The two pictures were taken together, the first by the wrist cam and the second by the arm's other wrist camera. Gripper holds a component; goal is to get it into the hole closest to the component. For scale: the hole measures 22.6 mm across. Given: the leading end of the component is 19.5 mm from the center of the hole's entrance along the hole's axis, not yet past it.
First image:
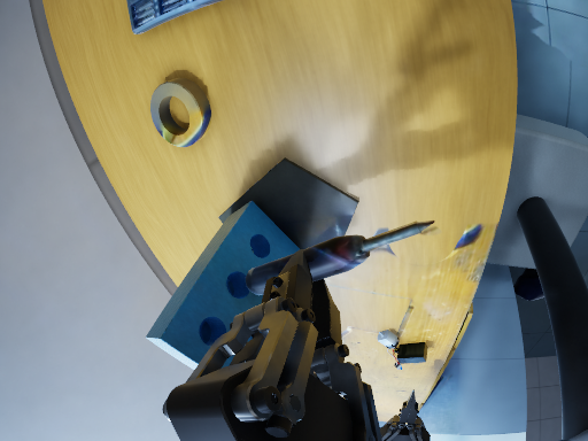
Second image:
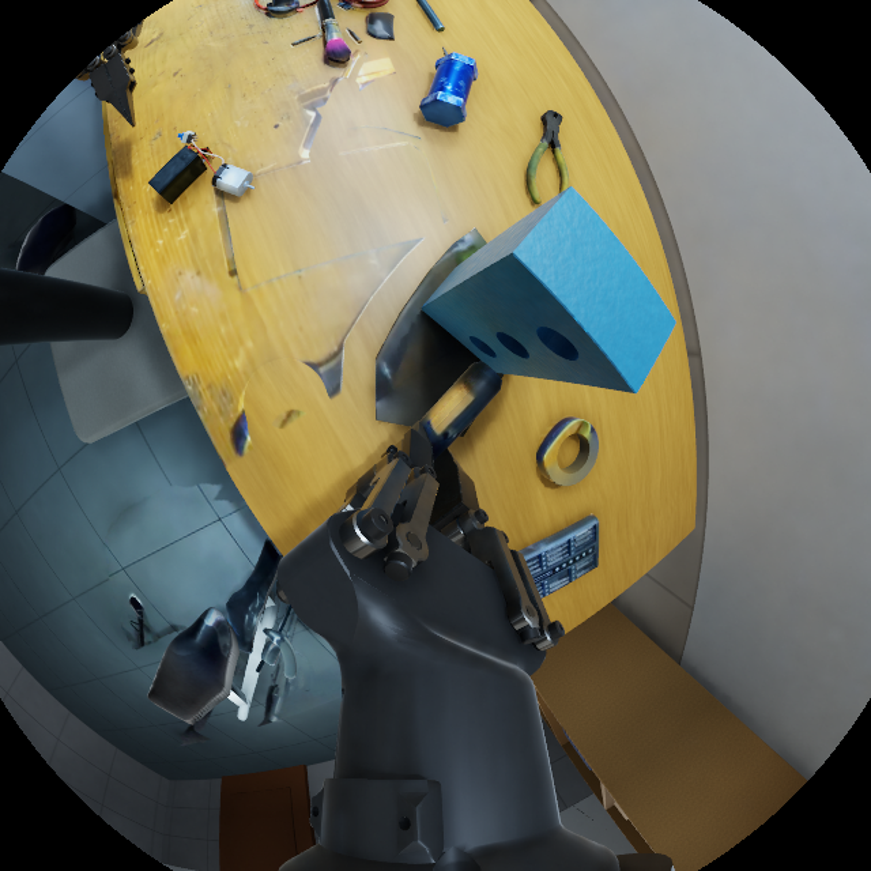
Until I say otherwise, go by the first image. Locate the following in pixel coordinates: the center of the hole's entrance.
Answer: (238, 284)
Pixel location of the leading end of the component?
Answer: (253, 282)
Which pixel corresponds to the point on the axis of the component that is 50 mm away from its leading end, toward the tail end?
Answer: (306, 266)
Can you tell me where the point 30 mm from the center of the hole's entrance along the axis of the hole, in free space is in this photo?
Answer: (261, 277)
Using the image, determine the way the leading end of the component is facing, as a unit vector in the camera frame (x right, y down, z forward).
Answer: [-0.76, 0.35, 0.55]
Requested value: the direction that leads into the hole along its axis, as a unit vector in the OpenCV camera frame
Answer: [-0.69, 0.35, 0.63]
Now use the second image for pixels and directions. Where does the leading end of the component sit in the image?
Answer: (491, 371)
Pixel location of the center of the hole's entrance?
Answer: (512, 345)
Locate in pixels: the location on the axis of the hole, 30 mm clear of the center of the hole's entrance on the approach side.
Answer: (480, 387)
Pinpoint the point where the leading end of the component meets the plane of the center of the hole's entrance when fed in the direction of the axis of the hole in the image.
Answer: (512, 344)
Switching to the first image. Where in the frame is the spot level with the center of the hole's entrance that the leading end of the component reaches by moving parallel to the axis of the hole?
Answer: (239, 286)
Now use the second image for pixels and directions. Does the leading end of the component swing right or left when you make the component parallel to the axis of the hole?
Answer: left
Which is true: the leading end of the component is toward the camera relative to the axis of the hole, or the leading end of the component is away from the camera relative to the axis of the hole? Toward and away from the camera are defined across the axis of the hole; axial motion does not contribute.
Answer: toward
